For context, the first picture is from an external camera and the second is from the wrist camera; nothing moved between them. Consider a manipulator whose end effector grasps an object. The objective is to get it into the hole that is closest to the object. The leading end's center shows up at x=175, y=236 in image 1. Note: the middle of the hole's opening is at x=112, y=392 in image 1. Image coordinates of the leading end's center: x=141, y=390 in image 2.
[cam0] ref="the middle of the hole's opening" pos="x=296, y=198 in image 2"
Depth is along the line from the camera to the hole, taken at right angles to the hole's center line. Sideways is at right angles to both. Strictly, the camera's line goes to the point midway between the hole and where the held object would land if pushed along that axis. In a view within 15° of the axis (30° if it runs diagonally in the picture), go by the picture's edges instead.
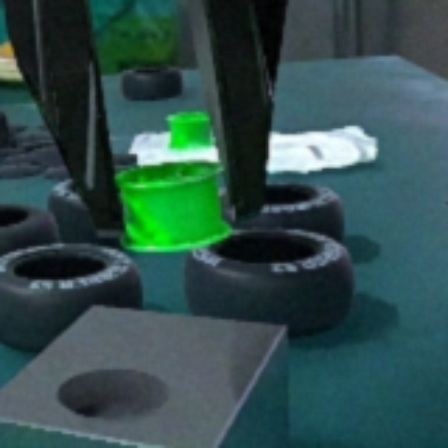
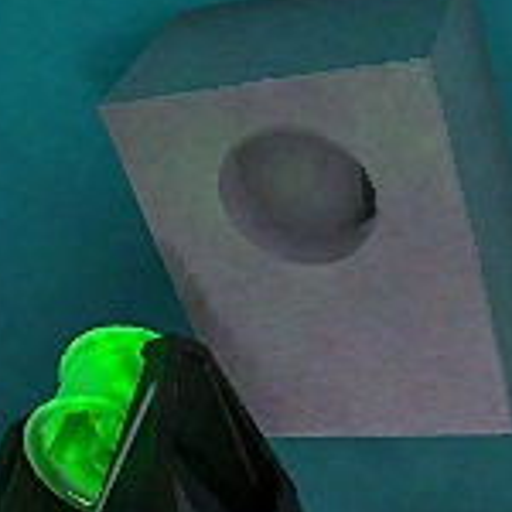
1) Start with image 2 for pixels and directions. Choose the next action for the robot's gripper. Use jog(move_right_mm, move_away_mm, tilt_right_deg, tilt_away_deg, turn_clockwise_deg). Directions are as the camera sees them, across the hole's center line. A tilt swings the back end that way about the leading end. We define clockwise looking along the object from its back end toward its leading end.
jog(5.7, -12.1, -4, 3, 0)
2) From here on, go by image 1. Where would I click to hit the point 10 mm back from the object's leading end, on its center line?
x=168, y=184
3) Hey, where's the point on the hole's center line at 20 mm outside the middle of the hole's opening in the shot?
x=106, y=295
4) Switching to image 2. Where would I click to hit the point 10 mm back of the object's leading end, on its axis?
x=115, y=450
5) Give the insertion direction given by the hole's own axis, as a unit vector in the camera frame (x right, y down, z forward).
[0.33, -0.62, 0.71]
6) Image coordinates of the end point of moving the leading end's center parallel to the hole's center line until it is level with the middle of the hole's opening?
x=226, y=239
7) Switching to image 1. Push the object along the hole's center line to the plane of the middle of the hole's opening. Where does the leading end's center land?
x=182, y=389
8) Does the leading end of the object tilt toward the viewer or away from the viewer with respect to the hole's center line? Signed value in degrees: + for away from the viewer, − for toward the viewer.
-2
